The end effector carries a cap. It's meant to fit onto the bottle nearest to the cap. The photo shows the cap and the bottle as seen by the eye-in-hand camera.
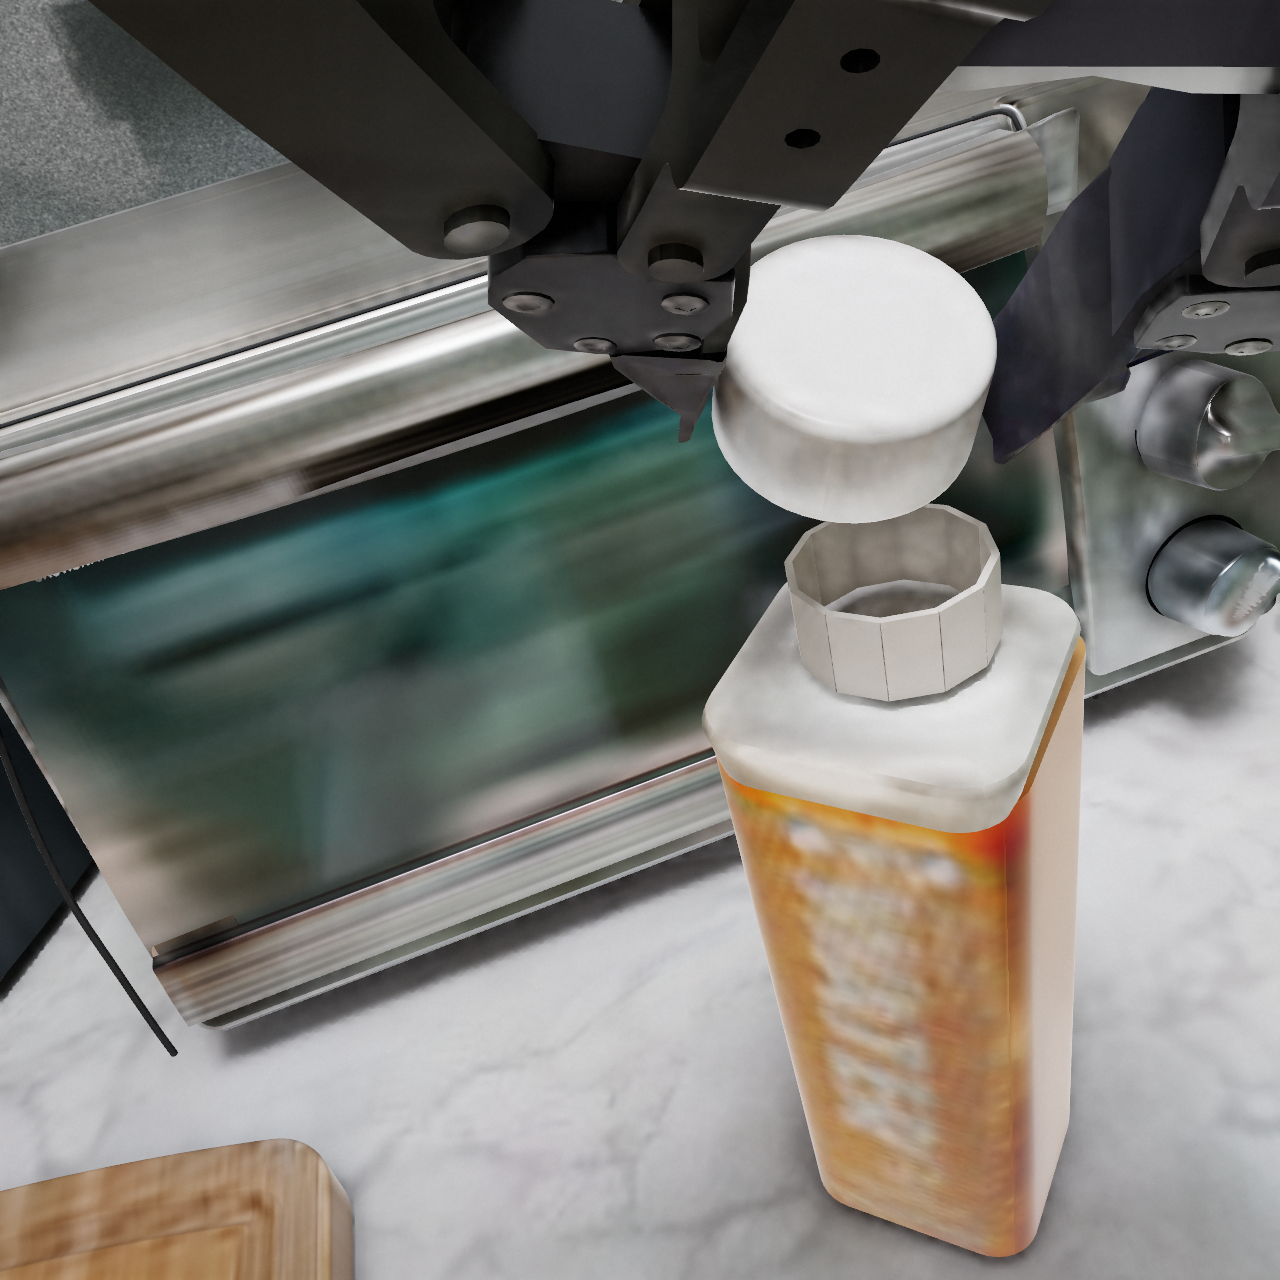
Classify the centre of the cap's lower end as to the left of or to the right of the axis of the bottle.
Left

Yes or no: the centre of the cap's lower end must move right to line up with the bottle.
Yes

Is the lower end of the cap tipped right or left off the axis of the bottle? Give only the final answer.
Left

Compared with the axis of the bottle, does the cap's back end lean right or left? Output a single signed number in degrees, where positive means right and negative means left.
13.3

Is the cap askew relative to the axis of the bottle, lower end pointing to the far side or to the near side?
Far side

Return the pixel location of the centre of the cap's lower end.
(840, 422)

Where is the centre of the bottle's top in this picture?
(889, 558)

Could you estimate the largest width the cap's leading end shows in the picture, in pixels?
260 px

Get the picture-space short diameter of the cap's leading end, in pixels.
198 px

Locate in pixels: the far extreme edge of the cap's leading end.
(841, 327)

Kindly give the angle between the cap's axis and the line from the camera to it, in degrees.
42.1°

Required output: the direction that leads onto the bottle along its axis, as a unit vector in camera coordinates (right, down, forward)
[0.21, 0.78, 0.59]

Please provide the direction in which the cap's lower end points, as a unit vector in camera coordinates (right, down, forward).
[0.00, 0.51, 0.86]

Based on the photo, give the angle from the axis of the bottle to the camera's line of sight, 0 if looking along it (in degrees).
55.5°

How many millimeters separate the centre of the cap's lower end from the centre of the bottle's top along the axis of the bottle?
27.4 mm

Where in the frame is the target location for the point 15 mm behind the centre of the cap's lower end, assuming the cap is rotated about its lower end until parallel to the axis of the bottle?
(830, 336)

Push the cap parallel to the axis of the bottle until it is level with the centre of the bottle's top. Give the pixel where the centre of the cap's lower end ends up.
(858, 560)
